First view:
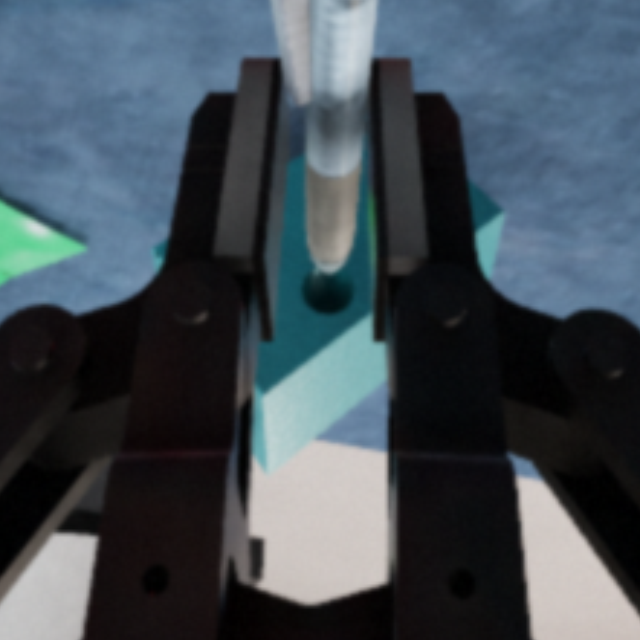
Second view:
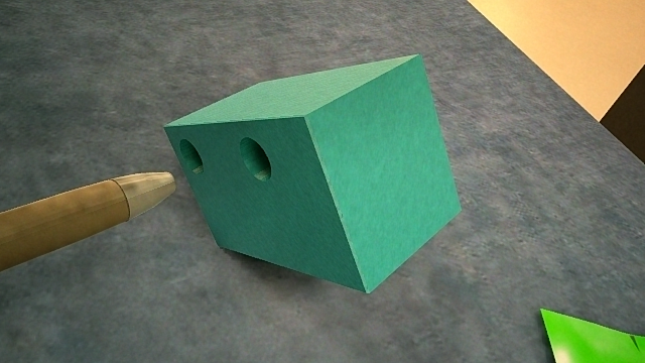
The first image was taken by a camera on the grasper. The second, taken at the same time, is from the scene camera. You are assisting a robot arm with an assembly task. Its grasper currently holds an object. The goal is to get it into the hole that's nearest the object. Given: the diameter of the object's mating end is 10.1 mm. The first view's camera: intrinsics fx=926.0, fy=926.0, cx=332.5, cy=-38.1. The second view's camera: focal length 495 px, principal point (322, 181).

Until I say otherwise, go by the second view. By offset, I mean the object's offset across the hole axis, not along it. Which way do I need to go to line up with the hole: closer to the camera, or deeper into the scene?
Deeper into the scene.
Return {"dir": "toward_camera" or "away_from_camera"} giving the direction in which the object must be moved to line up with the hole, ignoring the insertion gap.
{"dir": "away_from_camera"}
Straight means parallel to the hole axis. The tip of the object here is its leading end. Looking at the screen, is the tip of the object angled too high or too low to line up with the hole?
Too low
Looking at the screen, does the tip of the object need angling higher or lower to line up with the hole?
Higher
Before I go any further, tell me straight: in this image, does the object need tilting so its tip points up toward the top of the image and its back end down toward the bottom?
Yes
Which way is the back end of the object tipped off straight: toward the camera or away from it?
The back end is tipped toward the camera.
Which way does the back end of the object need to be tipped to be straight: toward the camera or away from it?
The back end needs to be tipped away from the camera.
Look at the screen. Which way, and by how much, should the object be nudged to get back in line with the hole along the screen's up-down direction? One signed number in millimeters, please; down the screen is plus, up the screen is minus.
+5.2 mm
